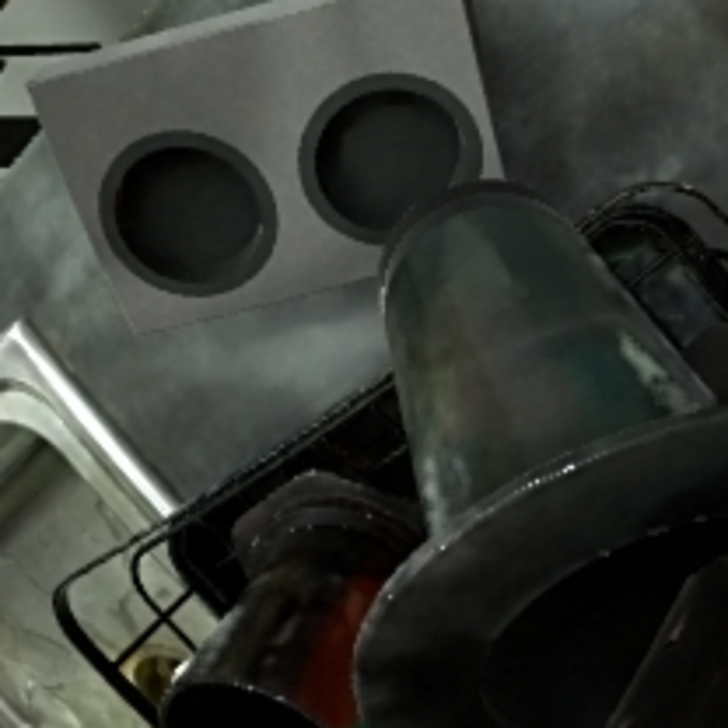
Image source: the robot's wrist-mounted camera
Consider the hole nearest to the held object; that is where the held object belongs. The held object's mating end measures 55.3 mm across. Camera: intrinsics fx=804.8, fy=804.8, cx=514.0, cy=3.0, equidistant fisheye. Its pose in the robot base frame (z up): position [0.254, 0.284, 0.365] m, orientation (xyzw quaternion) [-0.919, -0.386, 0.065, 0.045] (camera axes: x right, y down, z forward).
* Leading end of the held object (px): [482, 277]
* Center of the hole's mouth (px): [391, 163]
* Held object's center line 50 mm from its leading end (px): [531, 381]
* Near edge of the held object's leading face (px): [450, 184]
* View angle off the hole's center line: 24 degrees
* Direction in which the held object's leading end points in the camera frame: [-0.23, -0.12, 0.97]
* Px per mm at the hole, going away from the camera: 2.6
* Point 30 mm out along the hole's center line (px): [402, 199]
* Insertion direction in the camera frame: [-0.25, -0.21, 0.95]
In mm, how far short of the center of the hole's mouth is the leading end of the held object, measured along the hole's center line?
Unclear from this far: probably 82 to 112 mm. A closer look would help.
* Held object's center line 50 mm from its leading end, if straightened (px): [535, 398]
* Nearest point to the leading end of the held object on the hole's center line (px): [430, 298]
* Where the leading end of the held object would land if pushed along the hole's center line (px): [429, 148]
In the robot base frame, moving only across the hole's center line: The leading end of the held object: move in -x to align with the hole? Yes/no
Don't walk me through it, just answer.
Yes
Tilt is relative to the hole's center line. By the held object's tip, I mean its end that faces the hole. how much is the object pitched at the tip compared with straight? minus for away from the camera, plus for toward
-6°
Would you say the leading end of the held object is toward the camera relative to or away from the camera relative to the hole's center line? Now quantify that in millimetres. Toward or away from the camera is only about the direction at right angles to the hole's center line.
Toward, 0.8 mm
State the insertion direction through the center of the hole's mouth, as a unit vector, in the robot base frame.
[-0.47, 0.00, -0.88]
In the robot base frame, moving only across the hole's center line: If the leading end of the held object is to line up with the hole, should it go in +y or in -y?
-y
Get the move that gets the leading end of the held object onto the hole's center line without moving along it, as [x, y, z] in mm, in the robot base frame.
[-5.3, -13.1, 2.8]
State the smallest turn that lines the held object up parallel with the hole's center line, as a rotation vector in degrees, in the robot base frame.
[3, 5, -1]
